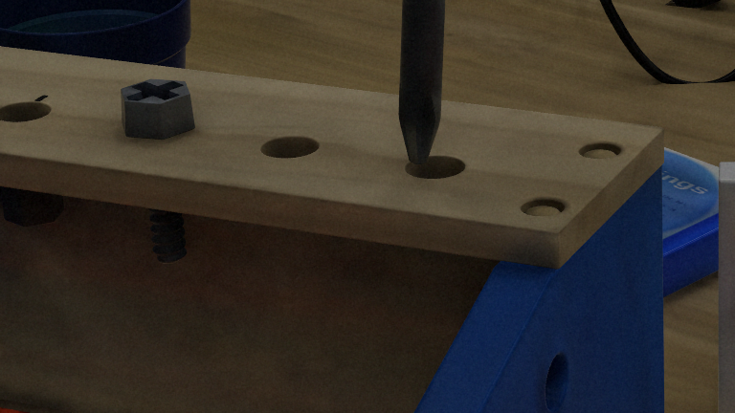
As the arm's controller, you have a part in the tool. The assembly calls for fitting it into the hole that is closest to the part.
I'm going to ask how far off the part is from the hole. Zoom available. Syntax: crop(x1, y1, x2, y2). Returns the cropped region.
crop(310, 40, 510, 240)
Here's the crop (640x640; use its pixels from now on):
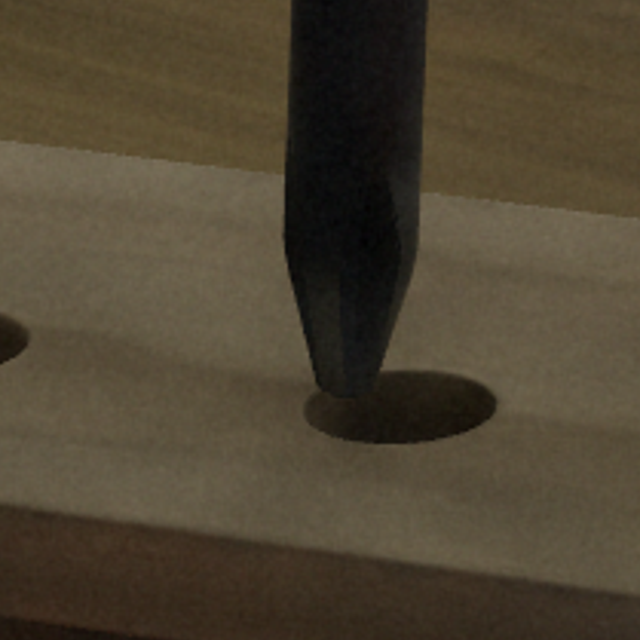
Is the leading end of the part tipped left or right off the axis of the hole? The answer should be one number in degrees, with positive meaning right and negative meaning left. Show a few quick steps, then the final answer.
Leading end at (345, 391)
20 mm back along its center line: (354, 143)
If it were straight, that would be at (333, 146)
The difference has a component of 20.9 px right
At about 13.26 px/mm, that's 20.9 / 13.26 = 1.6 mm
Its top leans asin(1.6 / 20) = 5° that way, so its leading end points left
Final answer: -5
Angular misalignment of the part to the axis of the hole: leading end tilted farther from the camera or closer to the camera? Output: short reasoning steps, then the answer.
If it were straight, the part would be seen about 68° from end-on
It's seen about 70° from end-on
Its top leans 70 - 68 = 2° farther from the camera, so its leading end points closer to the camera
Final answer: closer
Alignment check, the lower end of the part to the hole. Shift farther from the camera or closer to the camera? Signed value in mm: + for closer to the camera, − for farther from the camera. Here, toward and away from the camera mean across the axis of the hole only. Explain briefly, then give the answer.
Leading end at (345, 391), hole at (399, 405)
Gap along the axis ≈ 2.4 mm
Pushed straight in, it lands at (346, 420)
Its miss has a component of 12.6 px closer to the camera
Scale that way ≈ 4.96 px/mm
Offset = 12.6 / 4.96 = 2.5 mm
Final answer: -2.5
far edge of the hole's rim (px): (397, 369)
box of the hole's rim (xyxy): [305, 369, 494, 442]
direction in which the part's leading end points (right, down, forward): [-0.03, 0.93, 0.36]
